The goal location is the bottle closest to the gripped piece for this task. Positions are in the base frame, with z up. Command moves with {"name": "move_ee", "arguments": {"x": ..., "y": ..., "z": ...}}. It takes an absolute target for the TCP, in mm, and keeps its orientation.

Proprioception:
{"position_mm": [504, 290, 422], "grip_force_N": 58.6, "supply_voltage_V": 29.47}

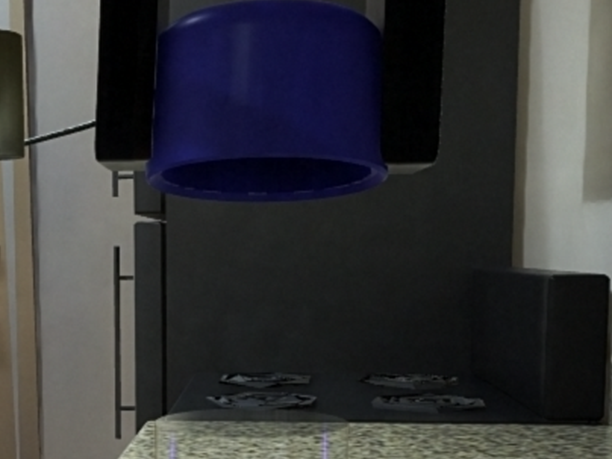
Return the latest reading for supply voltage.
29.47 V

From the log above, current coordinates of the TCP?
[504, 290, 422]

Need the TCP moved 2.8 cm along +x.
{"name": "move_ee", "arguments": {"x": 532, "y": 290, "z": 422}}
